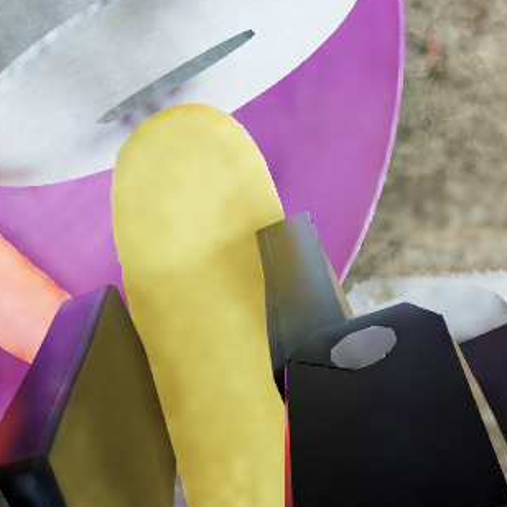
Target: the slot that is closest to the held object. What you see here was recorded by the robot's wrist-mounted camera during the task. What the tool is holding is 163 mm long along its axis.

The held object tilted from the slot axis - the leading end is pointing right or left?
Right

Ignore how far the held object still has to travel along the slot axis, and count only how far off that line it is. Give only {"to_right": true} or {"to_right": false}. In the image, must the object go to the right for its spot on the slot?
{"to_right": true}

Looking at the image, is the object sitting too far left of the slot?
Yes

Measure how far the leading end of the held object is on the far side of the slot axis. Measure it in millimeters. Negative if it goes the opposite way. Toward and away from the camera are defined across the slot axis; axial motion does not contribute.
6
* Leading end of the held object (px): (166, 108)
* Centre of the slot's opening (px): (175, 77)
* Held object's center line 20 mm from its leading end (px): (207, 252)
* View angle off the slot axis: 71°
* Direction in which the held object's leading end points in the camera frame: [-0.29, -0.89, 0.36]
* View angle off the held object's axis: 71°
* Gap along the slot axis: 1 mm
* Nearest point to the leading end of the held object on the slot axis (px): (180, 86)
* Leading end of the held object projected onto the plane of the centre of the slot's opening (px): (162, 100)
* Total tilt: 11°
